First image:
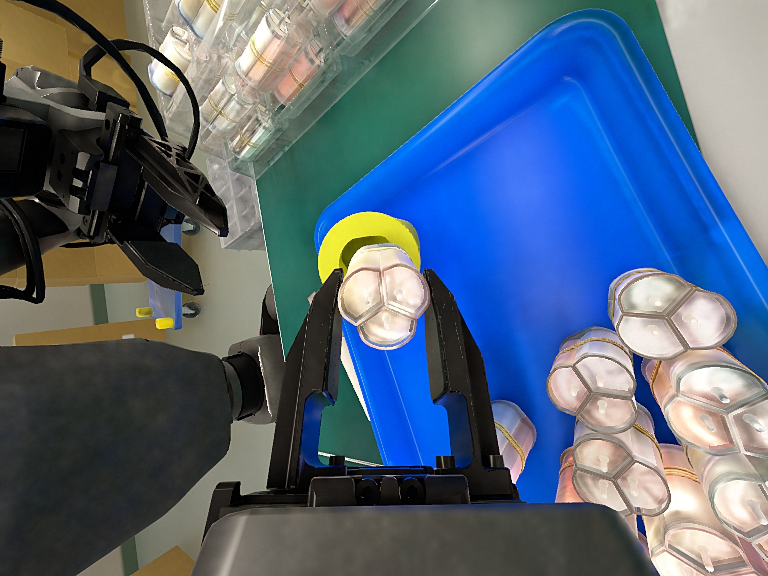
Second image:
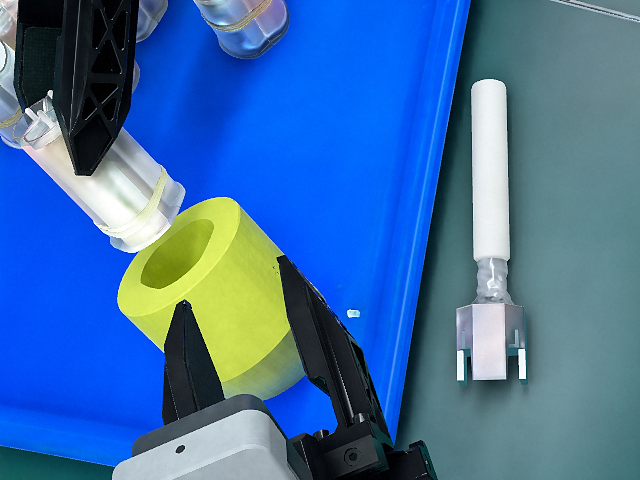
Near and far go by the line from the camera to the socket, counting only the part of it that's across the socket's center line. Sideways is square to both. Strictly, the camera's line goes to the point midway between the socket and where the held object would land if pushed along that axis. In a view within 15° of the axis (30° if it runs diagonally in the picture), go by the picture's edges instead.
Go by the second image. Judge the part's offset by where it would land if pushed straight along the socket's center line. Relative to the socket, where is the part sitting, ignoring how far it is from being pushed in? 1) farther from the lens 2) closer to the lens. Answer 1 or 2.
1
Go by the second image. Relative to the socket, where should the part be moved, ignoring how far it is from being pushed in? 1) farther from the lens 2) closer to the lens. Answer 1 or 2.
2
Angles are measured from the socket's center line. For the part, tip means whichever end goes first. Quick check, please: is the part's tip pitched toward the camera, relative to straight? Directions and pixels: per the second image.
No
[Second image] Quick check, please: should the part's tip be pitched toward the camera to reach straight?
Yes
